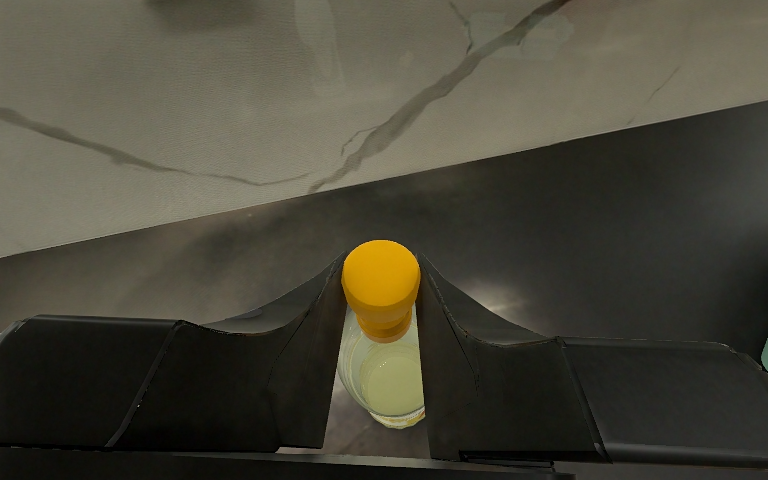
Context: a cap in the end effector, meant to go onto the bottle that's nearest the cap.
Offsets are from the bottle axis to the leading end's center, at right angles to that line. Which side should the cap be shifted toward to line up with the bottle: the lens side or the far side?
the far side
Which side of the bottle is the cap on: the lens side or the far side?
the lens side
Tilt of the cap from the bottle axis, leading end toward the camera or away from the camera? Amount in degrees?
3 degrees away
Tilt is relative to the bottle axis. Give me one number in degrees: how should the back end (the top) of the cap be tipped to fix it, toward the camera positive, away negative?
-3°
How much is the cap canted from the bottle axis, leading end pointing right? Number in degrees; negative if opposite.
-3
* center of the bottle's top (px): (382, 304)
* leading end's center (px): (381, 287)
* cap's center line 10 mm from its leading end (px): (380, 277)
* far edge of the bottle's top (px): (379, 281)
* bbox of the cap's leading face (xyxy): [344, 255, 417, 323]
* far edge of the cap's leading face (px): (376, 256)
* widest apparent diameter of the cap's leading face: 73 px
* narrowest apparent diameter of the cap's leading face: 67 px
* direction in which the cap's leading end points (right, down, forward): [0.01, 0.55, 0.84]
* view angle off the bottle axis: 24 degrees
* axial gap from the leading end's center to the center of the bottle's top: 0.0264 m
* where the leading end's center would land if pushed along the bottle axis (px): (384, 310)
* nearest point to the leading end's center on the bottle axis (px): (378, 280)
